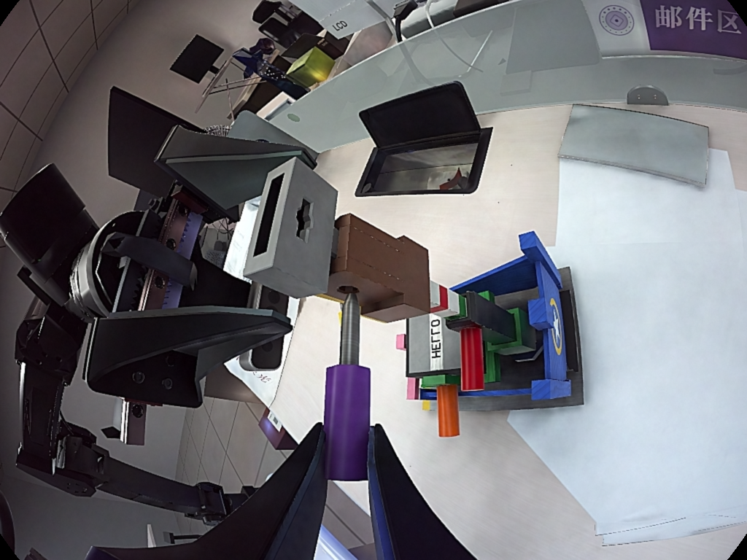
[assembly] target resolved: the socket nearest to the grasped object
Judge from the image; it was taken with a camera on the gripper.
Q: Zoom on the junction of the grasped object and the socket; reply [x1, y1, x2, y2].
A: [290, 260, 410, 380]
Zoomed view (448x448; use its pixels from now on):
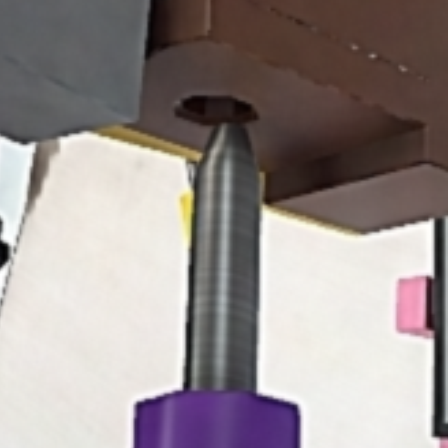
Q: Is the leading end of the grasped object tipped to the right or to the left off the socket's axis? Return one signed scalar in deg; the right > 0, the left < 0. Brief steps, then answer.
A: Leading end at (229, 129)
30 mm back along its center line: (219, 411)
If it were straight, that would be at (213, 419)
The difference has a component of 4.8 px to the right
At about 10.51 px/mm, that's 4.8 / 10.51 = 0.5 mm
Its rear end leans asin(0.5 / 30) = 1° that way, so its leading end points to the left
So: -1
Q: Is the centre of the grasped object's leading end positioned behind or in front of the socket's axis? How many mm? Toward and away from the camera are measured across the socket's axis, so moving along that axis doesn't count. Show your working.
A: Leading end at (229, 129), socket at (215, 110)
Gap along the axis ≈ 2.6 mm
Pushed straight in, it lands at (231, 106)
Its miss has a component of 5.5 px toward the viewer
Scale that way ≈ 3.33 px/mm
Offset = 5.5 / 3.33 = 1.7 mm
So: In front, 1.7 mm
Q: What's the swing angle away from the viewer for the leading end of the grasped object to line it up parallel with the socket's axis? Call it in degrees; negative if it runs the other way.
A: -9
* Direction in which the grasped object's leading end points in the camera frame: [0.00, -0.85, 0.52]
